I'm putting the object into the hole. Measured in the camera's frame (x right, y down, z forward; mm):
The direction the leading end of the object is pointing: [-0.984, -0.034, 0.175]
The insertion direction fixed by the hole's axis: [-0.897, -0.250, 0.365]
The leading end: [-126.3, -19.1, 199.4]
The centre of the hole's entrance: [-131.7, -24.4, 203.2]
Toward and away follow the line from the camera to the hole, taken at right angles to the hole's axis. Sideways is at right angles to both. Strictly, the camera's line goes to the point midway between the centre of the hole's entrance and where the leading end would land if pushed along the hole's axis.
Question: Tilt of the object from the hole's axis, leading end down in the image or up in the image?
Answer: Down

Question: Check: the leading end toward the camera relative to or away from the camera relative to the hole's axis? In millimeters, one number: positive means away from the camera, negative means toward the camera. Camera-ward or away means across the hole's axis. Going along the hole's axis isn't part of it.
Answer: -1

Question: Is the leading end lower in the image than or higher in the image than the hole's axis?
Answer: Lower

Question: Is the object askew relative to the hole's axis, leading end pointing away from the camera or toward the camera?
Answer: Toward
